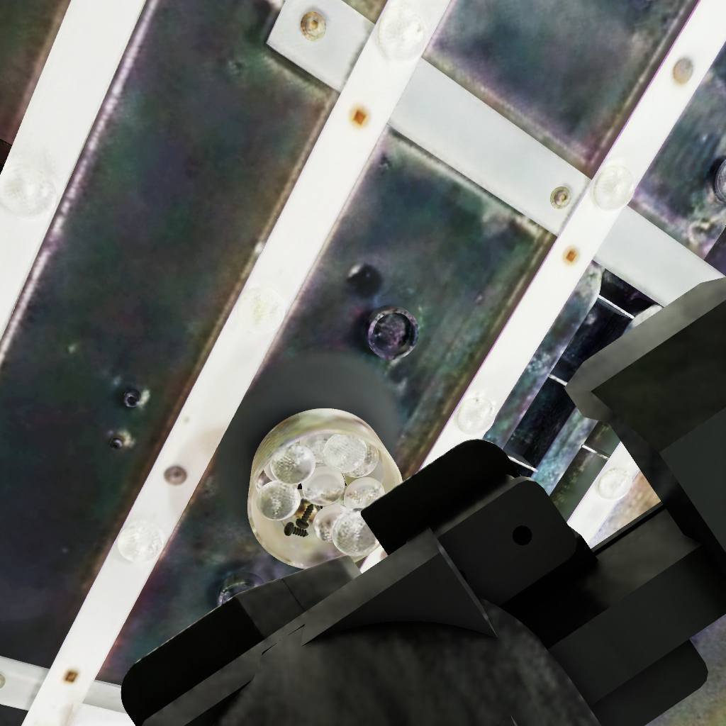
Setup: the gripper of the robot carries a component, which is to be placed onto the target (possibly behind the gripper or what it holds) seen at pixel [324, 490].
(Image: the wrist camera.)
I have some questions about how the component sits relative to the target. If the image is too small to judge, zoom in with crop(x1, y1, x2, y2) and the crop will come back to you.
crop(280, 450, 420, 590)
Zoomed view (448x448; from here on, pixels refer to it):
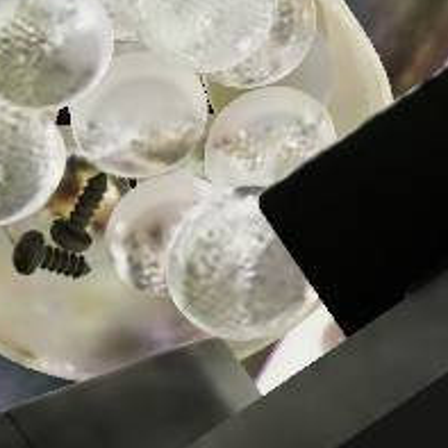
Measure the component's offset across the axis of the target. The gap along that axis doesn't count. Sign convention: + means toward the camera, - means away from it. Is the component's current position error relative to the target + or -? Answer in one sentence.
The error is +.
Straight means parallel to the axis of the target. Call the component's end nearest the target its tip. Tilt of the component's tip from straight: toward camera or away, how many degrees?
Away, 6°
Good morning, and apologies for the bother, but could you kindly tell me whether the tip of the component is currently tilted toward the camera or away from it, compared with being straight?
Away
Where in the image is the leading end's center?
[246, 257]
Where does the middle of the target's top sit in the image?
[143, 130]
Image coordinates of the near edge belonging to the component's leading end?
[227, 185]
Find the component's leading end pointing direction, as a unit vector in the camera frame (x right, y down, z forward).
[-0.14, -0.20, 0.97]
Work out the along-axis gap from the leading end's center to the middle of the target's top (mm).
31.7
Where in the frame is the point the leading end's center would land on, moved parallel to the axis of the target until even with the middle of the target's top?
[196, 96]
